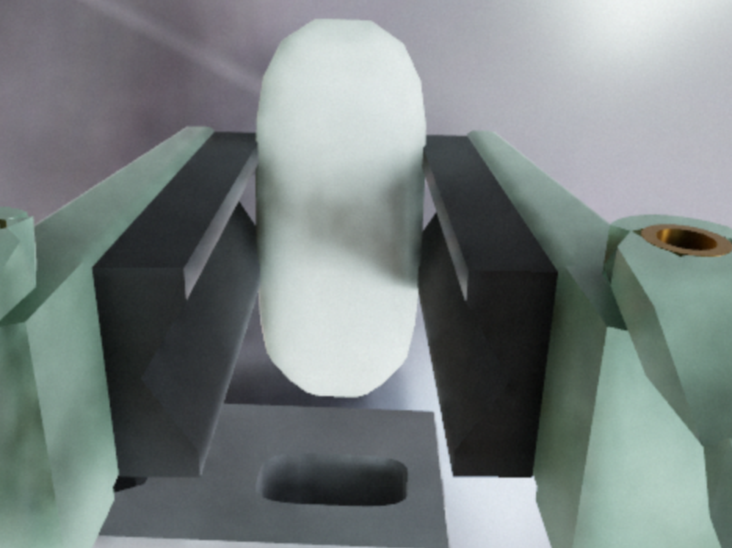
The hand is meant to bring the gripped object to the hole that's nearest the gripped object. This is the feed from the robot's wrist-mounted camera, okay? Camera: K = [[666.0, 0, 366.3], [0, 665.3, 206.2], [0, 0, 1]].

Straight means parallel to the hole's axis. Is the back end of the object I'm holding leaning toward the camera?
No.
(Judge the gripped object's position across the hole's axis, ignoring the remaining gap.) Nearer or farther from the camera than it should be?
nearer
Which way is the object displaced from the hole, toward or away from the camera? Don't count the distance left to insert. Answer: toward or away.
toward
